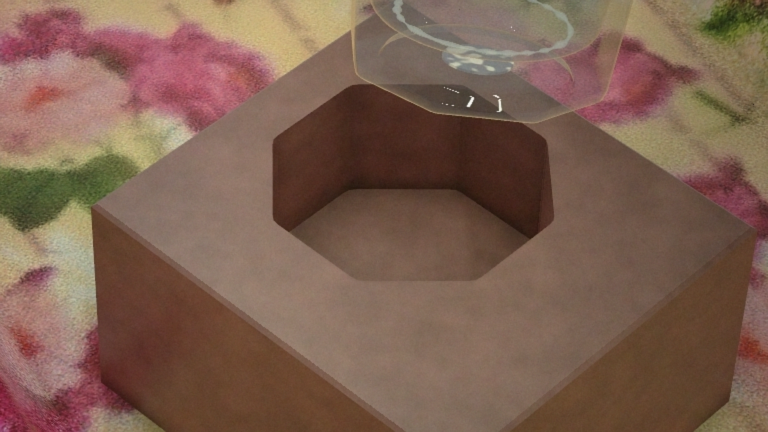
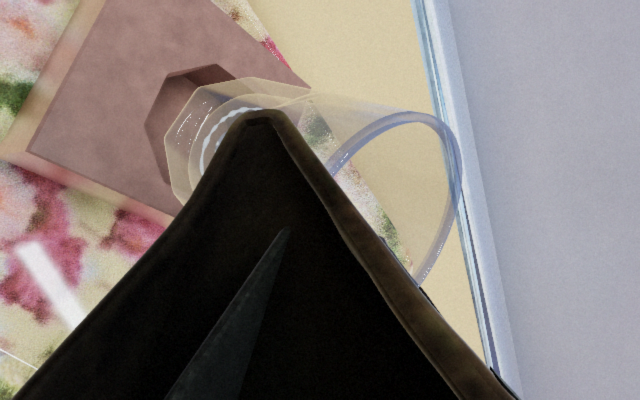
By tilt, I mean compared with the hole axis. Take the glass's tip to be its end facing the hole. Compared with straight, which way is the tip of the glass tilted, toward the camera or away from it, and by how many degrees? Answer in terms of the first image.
Toward the camera, 21°
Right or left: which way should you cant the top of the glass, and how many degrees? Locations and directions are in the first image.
Left, 5 degrees
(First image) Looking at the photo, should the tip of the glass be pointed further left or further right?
It should be pointed further right.
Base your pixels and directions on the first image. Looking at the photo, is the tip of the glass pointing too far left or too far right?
It's pointing too far left.
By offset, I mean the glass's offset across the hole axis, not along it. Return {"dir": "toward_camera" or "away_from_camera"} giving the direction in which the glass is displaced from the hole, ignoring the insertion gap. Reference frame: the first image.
{"dir": "away_from_camera"}
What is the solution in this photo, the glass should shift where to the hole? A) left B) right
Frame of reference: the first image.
A
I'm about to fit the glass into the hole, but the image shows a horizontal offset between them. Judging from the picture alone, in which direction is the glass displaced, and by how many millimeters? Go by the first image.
Right, 10.7 mm.
